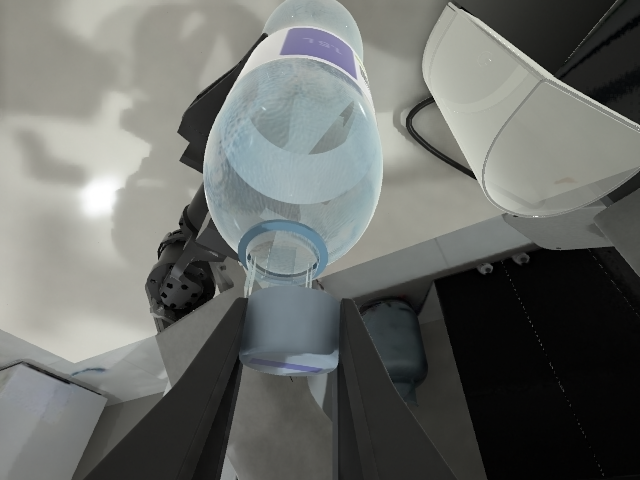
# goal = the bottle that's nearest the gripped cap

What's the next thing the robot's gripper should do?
Tilt the gripped cap's rear end 12° to the near side, pivoting on its leading end. Move the gripped cap 5.5 mm left and 4.5 mm to the far side. Then guide it straight on.
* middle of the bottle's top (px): [277, 298]
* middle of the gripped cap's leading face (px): [293, 306]
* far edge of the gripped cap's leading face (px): [290, 323]
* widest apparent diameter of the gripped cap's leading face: 94 px
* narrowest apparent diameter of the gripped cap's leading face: 38 px
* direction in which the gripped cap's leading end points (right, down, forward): [0.04, -0.83, 0.56]
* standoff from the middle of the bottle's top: 5.7 mm
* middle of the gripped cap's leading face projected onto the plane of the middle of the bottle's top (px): [295, 291]
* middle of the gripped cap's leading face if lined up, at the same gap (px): [275, 313]
